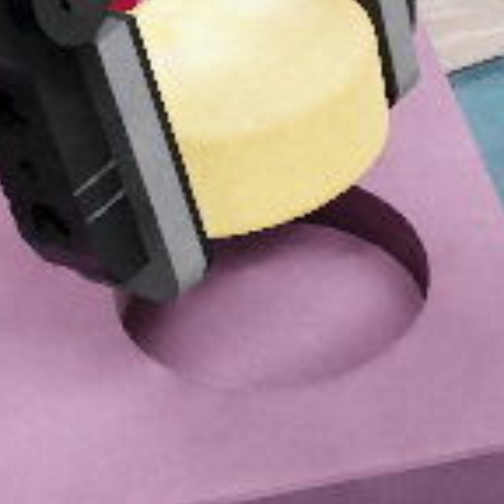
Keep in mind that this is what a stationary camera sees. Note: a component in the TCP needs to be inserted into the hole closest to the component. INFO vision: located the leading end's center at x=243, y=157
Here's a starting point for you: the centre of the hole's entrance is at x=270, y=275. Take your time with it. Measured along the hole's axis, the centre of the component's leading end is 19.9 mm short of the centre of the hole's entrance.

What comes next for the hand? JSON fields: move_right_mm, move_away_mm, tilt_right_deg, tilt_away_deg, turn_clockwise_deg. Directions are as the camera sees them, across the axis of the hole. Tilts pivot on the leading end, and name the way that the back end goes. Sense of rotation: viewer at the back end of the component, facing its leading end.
{"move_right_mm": 2.5, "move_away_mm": -2.0, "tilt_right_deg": 7, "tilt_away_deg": -7, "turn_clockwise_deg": 0}

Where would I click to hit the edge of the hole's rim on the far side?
x=262, y=170

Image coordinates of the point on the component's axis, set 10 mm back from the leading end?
x=228, y=92

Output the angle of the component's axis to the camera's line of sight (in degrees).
58

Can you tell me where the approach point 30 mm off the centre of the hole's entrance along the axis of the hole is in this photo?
x=258, y=104

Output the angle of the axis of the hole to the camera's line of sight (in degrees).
46

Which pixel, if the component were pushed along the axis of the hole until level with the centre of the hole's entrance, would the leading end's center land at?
x=252, y=267
